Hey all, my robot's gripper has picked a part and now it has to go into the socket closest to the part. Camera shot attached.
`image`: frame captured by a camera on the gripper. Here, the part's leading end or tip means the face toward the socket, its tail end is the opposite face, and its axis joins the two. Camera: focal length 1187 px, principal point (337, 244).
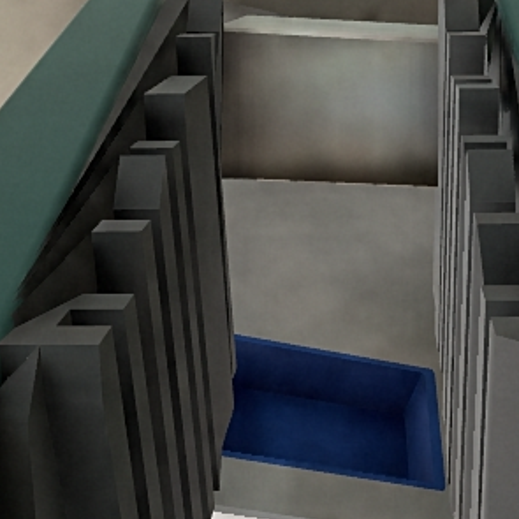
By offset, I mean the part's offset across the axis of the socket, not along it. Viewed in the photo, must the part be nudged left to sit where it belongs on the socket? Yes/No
No
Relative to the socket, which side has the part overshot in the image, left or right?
Left
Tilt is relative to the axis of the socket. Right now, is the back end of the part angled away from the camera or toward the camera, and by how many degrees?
Away from the camera, 23 degrees
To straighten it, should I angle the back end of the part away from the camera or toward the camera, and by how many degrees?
Toward the camera, 23 degrees
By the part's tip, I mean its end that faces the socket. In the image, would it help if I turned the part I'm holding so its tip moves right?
No
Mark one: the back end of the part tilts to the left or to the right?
left
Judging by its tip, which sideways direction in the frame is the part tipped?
Right
